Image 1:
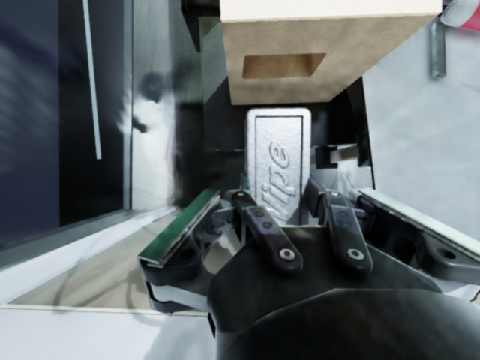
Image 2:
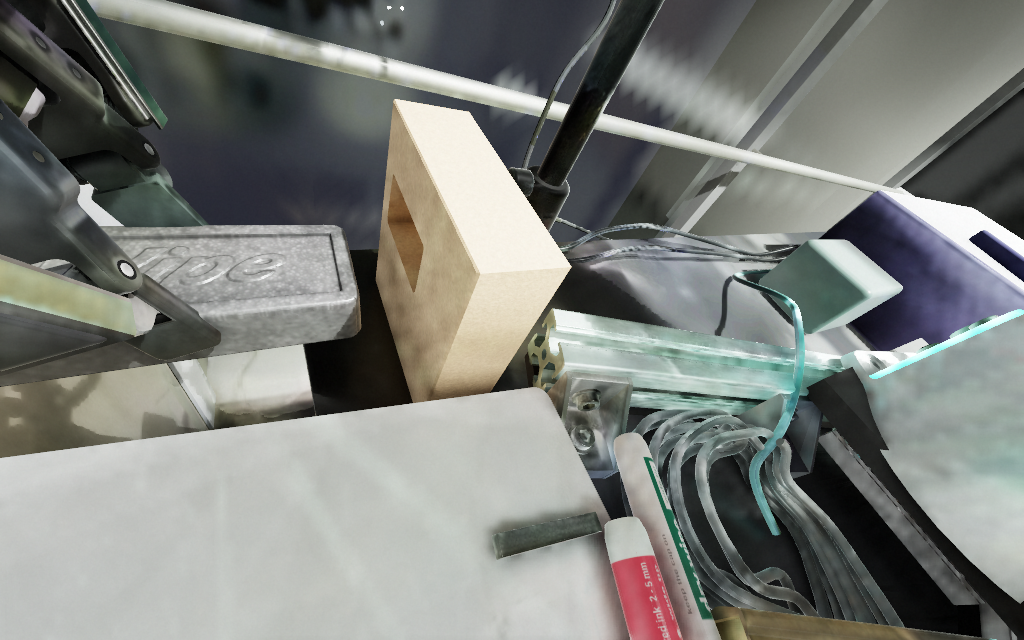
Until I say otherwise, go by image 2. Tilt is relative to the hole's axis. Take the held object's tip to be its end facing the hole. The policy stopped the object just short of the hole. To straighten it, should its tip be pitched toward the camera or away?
Its tip should be pitched away from the camera.

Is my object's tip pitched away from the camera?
No.

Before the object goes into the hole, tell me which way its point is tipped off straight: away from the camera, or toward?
Toward

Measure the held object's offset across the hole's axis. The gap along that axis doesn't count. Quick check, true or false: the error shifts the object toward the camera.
False

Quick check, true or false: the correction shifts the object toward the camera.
True

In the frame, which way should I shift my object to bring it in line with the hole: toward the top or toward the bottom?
top
